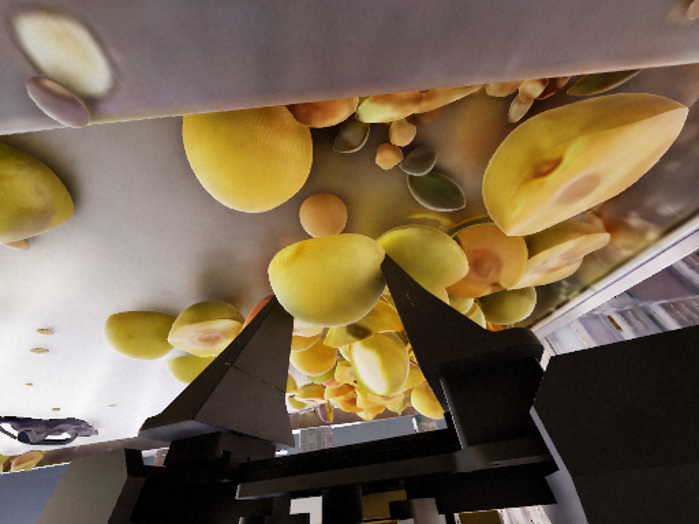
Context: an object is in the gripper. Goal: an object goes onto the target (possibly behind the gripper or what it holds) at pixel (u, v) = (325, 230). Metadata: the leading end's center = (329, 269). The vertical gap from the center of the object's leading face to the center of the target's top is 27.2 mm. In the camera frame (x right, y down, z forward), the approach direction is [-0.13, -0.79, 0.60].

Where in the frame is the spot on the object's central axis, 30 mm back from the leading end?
(334, 319)

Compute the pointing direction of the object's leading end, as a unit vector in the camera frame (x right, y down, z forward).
[-0.14, -0.79, 0.60]

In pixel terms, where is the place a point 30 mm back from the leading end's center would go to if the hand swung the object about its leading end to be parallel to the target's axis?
(333, 320)

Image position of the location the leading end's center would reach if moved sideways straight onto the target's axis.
(328, 266)

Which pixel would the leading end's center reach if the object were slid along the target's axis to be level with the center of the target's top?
(325, 234)

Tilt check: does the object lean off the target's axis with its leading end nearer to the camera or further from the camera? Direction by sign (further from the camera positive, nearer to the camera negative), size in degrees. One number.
0

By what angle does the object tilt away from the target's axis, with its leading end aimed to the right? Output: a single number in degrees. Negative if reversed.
-1

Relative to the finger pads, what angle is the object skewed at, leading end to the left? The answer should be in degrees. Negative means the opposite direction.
0

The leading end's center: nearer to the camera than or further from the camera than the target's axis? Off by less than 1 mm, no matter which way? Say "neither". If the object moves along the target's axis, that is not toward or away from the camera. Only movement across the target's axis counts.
Further

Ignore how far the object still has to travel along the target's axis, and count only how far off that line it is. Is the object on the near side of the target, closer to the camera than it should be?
No
